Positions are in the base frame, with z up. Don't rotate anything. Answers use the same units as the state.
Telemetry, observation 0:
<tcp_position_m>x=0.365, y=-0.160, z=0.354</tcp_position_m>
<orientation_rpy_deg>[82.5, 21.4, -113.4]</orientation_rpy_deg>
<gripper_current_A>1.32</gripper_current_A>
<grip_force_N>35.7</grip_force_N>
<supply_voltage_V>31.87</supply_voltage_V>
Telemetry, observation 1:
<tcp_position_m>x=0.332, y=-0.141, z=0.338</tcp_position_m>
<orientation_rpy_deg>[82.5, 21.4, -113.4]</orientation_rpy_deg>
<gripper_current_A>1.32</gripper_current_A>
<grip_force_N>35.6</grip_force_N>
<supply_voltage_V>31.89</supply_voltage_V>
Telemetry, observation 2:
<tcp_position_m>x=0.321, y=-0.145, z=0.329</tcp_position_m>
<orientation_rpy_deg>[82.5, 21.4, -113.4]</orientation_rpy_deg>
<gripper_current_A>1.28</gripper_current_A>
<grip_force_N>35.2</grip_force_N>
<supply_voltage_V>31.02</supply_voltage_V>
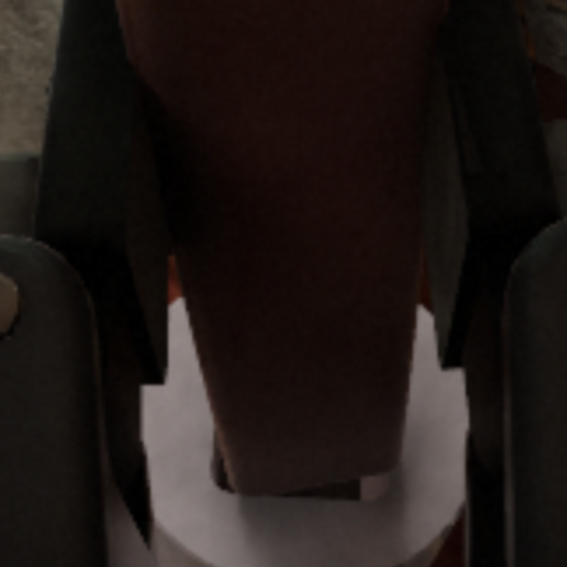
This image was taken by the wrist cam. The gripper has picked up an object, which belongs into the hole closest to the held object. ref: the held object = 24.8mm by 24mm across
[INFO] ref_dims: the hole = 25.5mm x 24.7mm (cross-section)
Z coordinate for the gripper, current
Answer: 0.329

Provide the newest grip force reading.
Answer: 35.2 N
